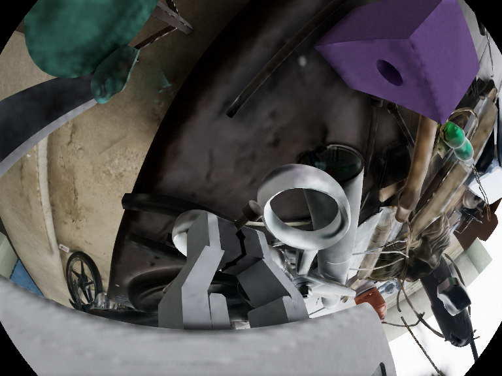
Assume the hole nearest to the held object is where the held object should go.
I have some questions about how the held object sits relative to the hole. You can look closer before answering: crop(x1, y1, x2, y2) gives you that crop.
crop(210, 50, 500, 340)
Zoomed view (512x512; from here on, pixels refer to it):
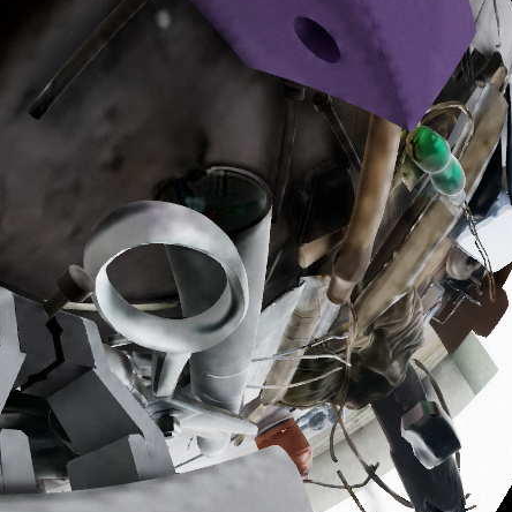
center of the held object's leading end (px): (82, 278)
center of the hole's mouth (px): (316, 40)
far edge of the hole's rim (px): (308, 49)
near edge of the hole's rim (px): (326, 29)
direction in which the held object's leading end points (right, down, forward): [0.63, -0.66, -0.41]
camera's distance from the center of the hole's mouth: 7.6 cm
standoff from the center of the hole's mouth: 71 mm
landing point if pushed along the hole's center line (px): (313, 42)
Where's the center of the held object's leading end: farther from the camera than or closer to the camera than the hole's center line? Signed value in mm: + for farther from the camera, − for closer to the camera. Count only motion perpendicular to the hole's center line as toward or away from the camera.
2
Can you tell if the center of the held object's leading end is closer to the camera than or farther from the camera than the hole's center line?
farther
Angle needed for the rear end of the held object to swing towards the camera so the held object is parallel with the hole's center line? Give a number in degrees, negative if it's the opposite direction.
1
